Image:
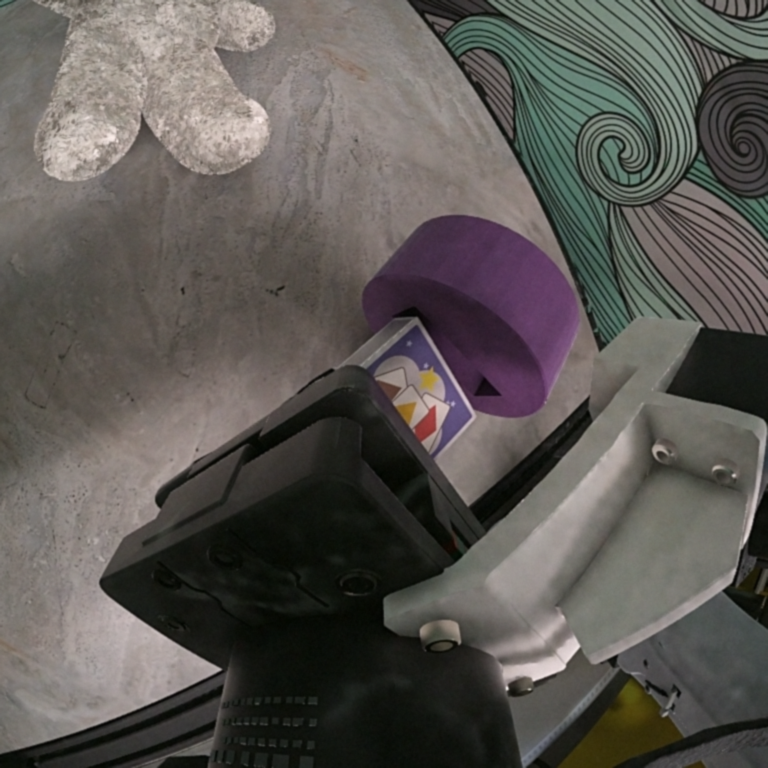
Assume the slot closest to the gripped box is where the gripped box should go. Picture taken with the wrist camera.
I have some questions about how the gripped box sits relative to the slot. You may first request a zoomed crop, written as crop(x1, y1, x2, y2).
crop(300, 250, 540, 490)
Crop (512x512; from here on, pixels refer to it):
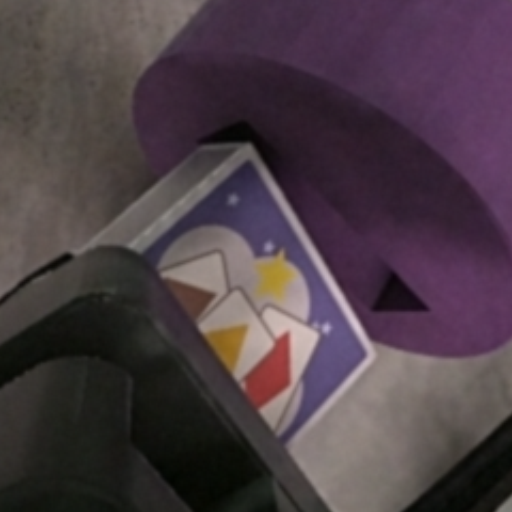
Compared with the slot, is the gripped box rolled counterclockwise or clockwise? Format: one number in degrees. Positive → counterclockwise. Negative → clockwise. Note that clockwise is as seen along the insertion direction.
-9
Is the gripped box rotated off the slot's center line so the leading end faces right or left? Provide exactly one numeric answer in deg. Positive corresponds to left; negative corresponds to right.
-11
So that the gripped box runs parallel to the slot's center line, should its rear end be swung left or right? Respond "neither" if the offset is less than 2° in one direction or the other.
Right
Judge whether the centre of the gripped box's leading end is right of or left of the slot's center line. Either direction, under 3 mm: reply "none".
none
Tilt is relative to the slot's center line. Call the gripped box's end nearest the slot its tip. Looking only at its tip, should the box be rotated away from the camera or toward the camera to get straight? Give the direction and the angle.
Toward the camera, 2°
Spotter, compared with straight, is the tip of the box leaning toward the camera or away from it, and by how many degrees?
Away from the camera, 2°
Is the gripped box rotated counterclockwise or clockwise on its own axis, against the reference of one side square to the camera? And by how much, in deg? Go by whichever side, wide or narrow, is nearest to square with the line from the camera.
28° clockwise
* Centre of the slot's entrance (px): (315, 225)
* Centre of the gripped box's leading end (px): (295, 250)
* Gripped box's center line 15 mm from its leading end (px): (246, 298)
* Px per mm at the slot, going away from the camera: 2.1
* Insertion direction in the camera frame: [0.56, -0.78, 0.28]
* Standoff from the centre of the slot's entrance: 7 mm
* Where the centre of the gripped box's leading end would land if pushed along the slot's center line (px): (313, 224)
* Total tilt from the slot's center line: 11°
